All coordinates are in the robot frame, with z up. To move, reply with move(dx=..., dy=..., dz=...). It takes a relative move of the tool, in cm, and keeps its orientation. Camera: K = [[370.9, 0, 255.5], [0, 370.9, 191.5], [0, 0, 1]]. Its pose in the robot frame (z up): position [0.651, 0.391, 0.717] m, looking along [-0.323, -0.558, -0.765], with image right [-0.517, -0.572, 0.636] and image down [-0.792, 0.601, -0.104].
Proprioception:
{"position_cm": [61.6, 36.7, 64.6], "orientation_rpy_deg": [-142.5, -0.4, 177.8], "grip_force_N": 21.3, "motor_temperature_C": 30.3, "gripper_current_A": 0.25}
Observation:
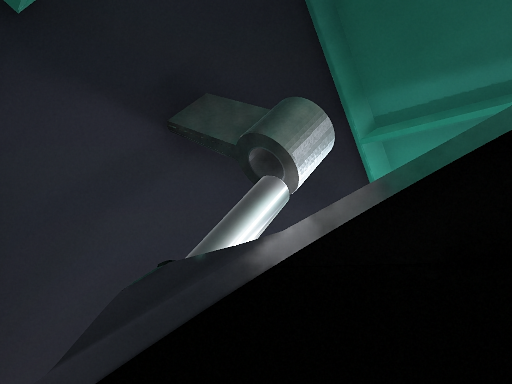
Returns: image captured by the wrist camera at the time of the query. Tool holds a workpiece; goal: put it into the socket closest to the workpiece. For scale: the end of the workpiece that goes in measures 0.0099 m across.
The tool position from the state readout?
[61.6, 36.7, 64.6]
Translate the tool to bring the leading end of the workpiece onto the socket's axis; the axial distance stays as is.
move(dx=0.7, dy=0.0, dz=0.0)
